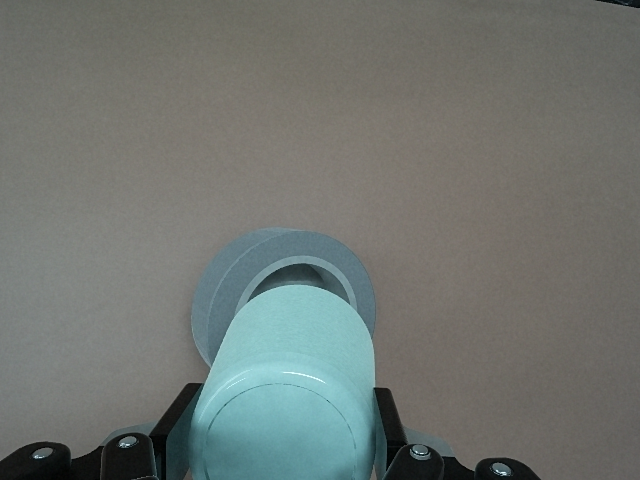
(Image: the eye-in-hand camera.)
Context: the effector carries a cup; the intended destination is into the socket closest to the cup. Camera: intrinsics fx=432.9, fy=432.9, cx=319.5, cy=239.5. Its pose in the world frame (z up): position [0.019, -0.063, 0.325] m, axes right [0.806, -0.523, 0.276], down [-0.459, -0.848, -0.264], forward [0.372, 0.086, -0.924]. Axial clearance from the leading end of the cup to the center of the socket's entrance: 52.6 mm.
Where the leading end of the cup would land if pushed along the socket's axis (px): [261, 331]
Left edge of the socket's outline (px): [240, 331]
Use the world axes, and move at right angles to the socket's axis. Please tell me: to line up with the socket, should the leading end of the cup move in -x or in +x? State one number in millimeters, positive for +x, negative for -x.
22.9
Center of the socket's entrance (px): [299, 323]
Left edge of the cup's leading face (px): [222, 358]
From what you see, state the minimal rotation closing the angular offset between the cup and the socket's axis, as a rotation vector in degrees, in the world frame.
[12, 24, 10]
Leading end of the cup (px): [297, 359]
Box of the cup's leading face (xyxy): [222, 285, 373, 431]
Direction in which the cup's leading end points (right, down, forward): [0.02, -0.09, 1.00]
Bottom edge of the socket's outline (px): [299, 381]
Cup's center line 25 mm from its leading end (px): [293, 381]
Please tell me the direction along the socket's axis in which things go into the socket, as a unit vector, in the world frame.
[0.00, 0.38, -0.93]
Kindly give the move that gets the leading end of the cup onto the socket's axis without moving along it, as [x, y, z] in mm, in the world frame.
[22.9, -8.3, -3.4]
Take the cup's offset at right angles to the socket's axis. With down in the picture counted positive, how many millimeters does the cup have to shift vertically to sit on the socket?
-1.7 mm
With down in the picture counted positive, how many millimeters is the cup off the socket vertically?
1.7 mm
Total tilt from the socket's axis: 28 degrees
